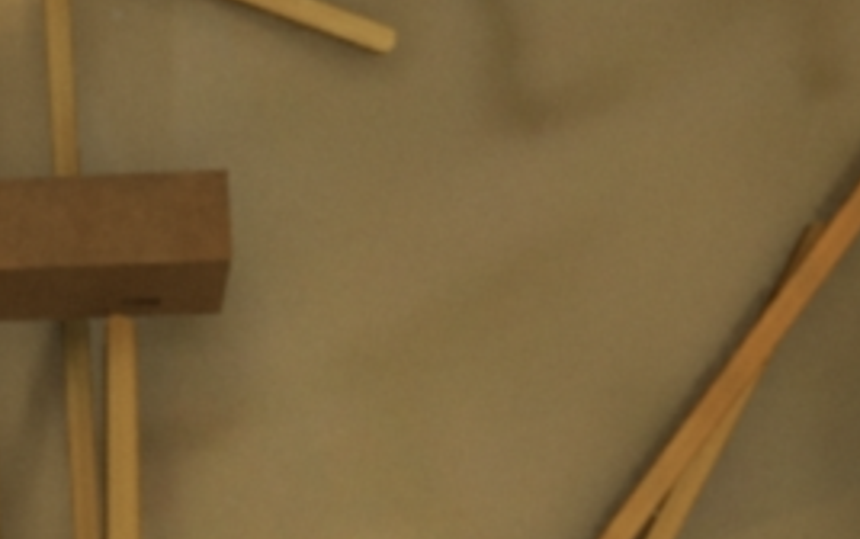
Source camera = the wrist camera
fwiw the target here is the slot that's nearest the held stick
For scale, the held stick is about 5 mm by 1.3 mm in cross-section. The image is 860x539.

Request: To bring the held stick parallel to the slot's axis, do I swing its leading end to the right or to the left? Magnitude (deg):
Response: 1 degree left
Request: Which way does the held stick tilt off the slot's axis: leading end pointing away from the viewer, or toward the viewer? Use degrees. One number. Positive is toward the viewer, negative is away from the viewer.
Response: -25
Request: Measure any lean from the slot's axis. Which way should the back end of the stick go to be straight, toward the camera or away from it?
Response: Away from the camera, by 25°.
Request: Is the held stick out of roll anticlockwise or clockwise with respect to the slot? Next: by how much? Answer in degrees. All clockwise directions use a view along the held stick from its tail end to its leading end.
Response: Can't tell exactly from this view: somewhere between 29 degrees clockwise and 19 degrees anticlockwise. A closer look or another angle would help.
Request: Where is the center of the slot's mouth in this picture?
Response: (140, 302)
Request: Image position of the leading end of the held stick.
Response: (120, 318)
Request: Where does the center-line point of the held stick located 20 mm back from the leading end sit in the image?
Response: (121, 406)
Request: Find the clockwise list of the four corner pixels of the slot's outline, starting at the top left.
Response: (120, 299), (159, 297), (159, 304), (120, 306)
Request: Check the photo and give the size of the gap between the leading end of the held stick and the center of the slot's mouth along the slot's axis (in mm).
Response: 2.7
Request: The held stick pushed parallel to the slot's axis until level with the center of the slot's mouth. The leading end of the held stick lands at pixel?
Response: (119, 303)
